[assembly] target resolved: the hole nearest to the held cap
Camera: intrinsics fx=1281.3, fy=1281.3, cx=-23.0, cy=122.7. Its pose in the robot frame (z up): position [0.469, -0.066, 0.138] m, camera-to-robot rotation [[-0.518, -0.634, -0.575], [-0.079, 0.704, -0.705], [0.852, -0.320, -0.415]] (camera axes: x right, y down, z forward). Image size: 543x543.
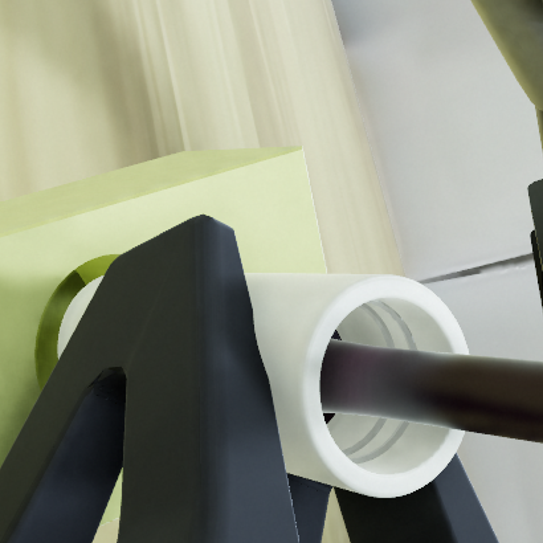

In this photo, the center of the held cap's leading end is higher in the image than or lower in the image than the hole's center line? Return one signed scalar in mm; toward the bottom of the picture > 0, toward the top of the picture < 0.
-0.4

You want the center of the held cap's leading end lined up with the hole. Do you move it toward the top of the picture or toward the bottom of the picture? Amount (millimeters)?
0.4 mm down

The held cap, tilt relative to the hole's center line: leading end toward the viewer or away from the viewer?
away

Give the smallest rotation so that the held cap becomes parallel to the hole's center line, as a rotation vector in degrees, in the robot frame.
[1, -4, 2]
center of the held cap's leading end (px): [122, 346]
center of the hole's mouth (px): [117, 349]
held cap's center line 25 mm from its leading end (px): [266, 367]
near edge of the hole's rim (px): [36, 334]
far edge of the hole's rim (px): [192, 363]
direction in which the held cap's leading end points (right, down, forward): [-0.40, 0.09, 0.91]
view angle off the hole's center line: 35°
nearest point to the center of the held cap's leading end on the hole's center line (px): [122, 350]
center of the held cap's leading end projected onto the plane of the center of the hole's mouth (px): [116, 345]
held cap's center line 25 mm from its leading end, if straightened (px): [283, 376]
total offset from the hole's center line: 0.5 mm
